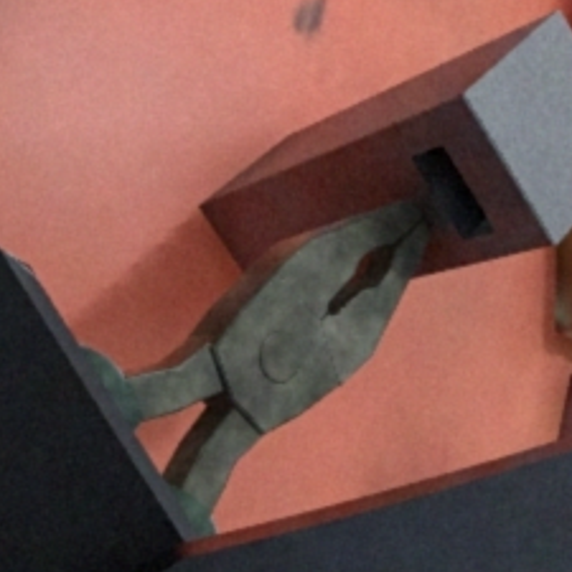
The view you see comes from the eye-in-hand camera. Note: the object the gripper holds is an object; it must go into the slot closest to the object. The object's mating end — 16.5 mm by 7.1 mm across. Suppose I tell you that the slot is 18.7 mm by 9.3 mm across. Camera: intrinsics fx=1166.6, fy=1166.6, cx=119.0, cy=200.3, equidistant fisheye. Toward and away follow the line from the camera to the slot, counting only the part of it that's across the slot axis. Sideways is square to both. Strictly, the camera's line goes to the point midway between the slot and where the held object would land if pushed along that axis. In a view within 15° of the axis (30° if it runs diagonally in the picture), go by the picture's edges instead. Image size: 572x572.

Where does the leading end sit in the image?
(414, 218)

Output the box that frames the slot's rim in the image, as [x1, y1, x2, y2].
[410, 145, 496, 240]

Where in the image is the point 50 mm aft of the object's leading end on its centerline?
(237, 376)

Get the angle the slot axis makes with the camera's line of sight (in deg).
51°

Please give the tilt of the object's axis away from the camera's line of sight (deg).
52°

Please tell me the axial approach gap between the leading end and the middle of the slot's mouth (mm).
0.7 mm

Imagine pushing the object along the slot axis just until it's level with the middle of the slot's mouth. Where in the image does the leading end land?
(416, 216)

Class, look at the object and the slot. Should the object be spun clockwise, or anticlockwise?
anticlockwise

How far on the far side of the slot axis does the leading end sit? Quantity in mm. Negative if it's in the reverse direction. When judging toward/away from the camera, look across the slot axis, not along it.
12.5

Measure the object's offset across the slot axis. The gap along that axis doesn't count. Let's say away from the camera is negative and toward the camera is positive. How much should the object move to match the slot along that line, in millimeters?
+12.5 mm

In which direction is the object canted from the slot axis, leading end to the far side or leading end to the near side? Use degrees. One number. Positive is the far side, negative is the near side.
1
